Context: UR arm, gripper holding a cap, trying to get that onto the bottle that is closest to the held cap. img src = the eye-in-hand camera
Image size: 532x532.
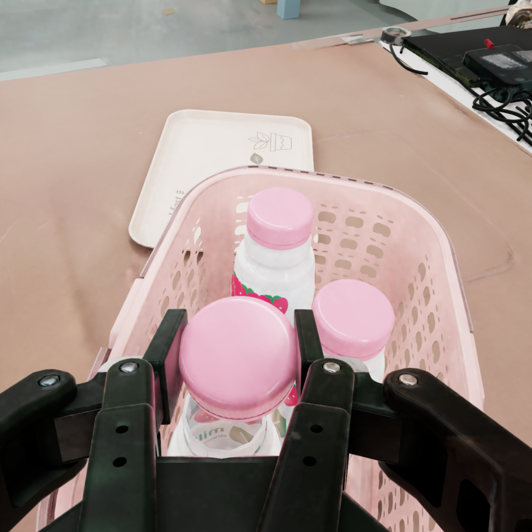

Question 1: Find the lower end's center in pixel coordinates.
(240, 364)

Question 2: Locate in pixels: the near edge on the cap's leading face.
(241, 422)

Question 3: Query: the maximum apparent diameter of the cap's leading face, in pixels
114 px

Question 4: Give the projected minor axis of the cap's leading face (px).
108 px

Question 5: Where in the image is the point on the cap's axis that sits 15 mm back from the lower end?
(238, 347)

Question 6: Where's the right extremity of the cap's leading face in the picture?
(296, 362)

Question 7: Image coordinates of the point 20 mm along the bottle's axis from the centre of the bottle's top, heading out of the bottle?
(224, 386)

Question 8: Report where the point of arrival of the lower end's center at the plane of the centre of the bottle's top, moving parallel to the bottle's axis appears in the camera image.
(239, 405)

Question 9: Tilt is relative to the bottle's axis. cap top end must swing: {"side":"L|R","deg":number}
{"side":"R","deg":4}

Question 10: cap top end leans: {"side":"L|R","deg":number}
{"side":"L","deg":4}

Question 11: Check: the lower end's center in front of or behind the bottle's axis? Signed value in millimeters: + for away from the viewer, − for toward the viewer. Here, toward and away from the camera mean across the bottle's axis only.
2.3

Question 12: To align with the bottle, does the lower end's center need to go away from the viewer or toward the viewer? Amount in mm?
toward, 2.3 mm

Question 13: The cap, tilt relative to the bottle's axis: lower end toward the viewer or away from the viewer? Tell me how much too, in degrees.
away, 10°

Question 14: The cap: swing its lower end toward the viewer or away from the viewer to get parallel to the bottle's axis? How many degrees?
toward, 10°
